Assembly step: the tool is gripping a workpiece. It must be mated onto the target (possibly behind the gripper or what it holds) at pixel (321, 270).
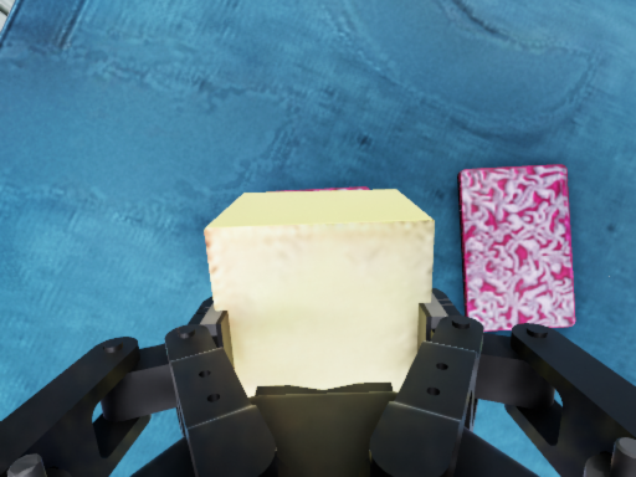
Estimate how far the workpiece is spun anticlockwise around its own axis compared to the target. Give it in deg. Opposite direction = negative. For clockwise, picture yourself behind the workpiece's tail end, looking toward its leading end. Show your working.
Across its leading end, its midline runs from [250, 268] to [396, 262]
Matched to the target, that would run from [250, 268] to [396, 262]
So it's rolled about 0°
Final answer: 0
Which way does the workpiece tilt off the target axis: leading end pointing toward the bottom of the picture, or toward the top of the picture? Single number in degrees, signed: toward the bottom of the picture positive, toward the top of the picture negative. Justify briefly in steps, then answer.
Leading end at [323, 265]
50 mm back along its center line: [325, 311]
If it were straight, that would be at [325, 274]
The difference has a component of 38.4 px toward the bottom of the picture
At about 2.71 px/mm, that's 38.4 / 2.71 = 14.2 mm
Its tail end leans asin(14.2 / 50) = 16° that way, so its leading end points toward the top of the picture
Final answer: -16
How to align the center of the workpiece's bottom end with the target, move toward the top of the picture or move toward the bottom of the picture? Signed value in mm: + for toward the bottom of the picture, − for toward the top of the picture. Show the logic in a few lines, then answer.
Leading end at [323, 265], target at [321, 270]
Gap along the axis ≈ 17.8 mm
Pushed straight on, it lands at [322, 263]
Its miss has a component of 7.2 px toward the top of the picture
Scale that way ≈ 1.85 px/mm
Offset = 7.2 / 1.85 = 3.9 mm
Final answer: 3.9
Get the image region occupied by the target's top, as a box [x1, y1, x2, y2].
[262, 186, 379, 355]
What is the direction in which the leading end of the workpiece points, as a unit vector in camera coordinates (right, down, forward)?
[0.00, -0.28, 0.96]
